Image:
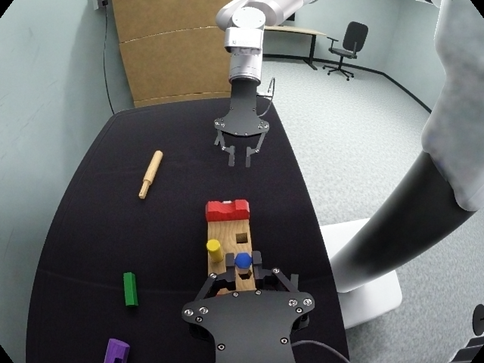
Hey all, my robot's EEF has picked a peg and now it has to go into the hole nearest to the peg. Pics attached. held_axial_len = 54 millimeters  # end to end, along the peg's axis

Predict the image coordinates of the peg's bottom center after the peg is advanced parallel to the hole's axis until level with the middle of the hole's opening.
(242, 272)

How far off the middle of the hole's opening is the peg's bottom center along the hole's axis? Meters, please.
Hard to tell from nearly end-on: about 0.002 to 0.029 m. A look from the side would settle it.

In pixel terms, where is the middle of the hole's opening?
(245, 273)

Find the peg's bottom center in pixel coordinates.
(242, 267)

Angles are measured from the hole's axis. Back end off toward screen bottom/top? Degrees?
Toward screen bottom, 9°

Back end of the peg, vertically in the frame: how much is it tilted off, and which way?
9°, down

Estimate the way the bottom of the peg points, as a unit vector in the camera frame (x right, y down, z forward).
[0.00, 0.53, 0.85]

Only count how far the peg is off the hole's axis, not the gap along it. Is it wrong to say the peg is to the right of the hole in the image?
Yes

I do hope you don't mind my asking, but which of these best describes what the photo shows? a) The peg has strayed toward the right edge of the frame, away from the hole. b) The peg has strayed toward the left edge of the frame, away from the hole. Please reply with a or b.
b

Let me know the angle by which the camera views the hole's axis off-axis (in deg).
15
